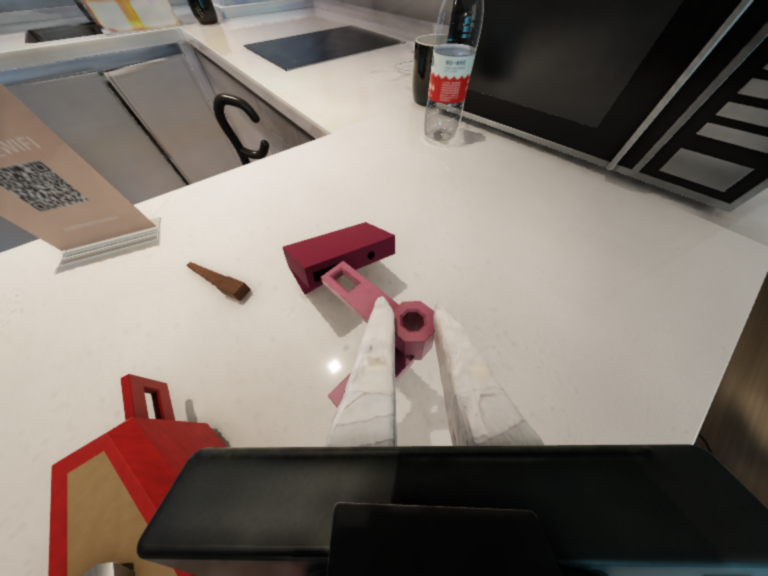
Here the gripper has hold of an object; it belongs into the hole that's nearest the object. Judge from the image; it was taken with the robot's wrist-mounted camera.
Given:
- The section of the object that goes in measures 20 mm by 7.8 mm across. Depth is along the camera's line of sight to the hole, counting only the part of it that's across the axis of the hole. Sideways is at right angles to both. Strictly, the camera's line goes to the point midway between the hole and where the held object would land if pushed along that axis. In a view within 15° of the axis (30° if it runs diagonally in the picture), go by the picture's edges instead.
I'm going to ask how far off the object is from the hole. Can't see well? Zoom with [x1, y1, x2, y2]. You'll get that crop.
[260, 200, 420, 360]
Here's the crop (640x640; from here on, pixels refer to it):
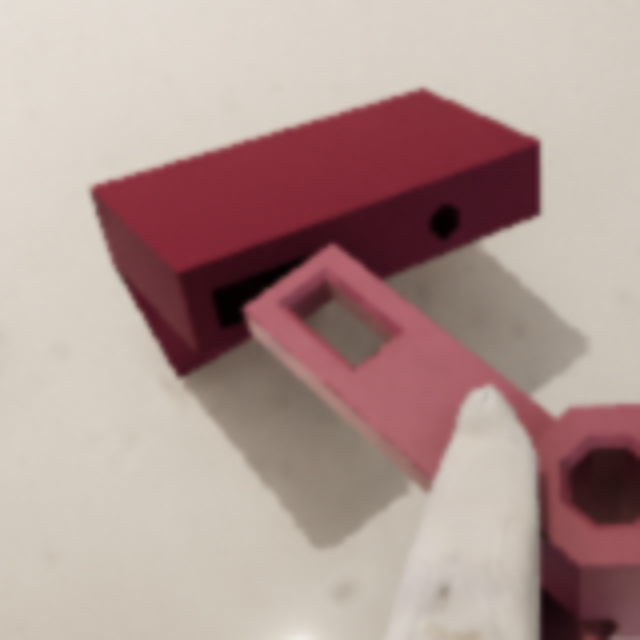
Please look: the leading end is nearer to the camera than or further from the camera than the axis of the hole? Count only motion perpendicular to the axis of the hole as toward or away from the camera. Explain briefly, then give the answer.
Leading end at (292, 288), hole at (266, 291)
Gap along the axis ≈ 18.4 mm
Pushed straight in, it lands at (245, 249)
Its miss has a component of 43.1 px nearer to the camera
Scale that way ≈ 4.4 px/mm
Offset = 43.1 / 4.4 = 9.8 mm
So: Nearer
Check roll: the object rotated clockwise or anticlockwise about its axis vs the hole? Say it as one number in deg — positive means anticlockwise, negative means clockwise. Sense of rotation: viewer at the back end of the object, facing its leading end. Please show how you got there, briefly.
Across its leading end, its midline runs from (246, 322) to (336, 256)
Matched to the hole, that would run from (244, 312) to (338, 266)
So it's rolled about 14° anticlockwise
So: 14
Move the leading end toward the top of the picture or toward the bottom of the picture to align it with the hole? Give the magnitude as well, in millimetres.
Down, 3.6 mm
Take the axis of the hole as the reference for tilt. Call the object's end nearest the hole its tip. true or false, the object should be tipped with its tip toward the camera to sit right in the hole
false
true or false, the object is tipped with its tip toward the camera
true
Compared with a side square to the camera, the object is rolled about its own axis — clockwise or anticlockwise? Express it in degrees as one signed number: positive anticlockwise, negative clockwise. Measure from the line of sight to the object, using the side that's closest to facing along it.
-19
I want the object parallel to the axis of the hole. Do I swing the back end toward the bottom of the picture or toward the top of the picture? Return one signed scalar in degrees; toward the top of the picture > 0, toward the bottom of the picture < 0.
0
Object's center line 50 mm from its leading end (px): (495, 459)
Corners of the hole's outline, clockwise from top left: (211, 291), (310, 253), (316, 291), (220, 330)
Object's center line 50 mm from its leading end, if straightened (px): (464, 430)
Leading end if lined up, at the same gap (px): (312, 331)
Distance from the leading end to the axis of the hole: 10.4 mm
